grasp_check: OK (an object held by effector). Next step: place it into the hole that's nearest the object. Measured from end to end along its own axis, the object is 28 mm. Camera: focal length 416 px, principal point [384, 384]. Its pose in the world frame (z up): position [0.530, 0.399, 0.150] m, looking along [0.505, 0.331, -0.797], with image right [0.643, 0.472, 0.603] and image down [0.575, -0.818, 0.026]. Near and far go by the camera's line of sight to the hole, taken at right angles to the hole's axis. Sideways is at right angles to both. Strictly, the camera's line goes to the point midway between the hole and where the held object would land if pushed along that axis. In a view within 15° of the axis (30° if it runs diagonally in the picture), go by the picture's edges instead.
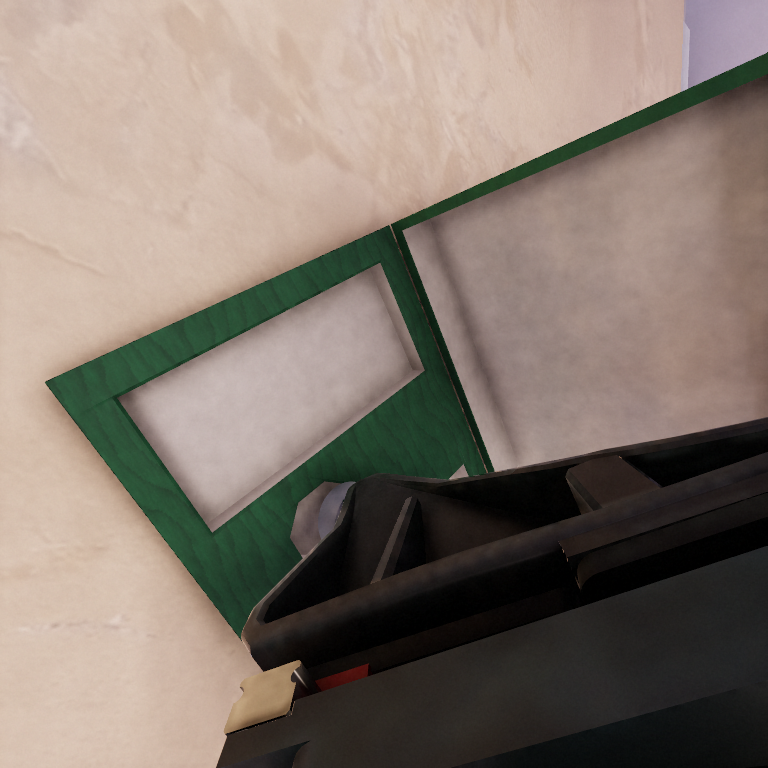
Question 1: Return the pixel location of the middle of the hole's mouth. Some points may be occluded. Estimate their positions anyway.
[330, 523]
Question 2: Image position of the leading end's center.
[347, 517]
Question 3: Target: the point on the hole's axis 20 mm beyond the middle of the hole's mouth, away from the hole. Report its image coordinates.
[361, 540]
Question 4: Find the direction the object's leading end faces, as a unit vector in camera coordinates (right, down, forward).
[-0.64, 0.08, 0.77]
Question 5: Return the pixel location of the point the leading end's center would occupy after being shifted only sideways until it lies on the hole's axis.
[333, 524]
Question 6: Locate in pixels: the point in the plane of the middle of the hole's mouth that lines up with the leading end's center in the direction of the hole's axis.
[343, 515]
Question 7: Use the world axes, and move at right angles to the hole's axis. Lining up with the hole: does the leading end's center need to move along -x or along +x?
-x
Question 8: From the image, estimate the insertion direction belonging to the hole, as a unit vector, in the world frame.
[0.00, 0.00, -1.00]
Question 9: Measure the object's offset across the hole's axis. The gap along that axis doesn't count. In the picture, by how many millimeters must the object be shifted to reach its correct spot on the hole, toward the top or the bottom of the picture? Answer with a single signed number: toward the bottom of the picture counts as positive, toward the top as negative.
+4.7 mm
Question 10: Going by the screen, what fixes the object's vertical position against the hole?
Bring it lower
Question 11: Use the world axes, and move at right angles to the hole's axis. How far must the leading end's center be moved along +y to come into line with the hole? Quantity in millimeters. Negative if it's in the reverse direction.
-4.7
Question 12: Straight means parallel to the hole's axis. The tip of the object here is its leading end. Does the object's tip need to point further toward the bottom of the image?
No
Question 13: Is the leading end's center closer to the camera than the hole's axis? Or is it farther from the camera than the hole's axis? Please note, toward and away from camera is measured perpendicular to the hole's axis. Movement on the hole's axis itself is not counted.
Farther
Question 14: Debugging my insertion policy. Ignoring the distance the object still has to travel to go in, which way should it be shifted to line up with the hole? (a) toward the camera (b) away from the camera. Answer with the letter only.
a
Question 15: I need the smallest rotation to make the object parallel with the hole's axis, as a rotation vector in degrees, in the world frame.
[7, 1, 0]
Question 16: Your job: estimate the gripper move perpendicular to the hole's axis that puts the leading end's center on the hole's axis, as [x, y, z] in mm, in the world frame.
[-3.6, -4.7, 0.0]
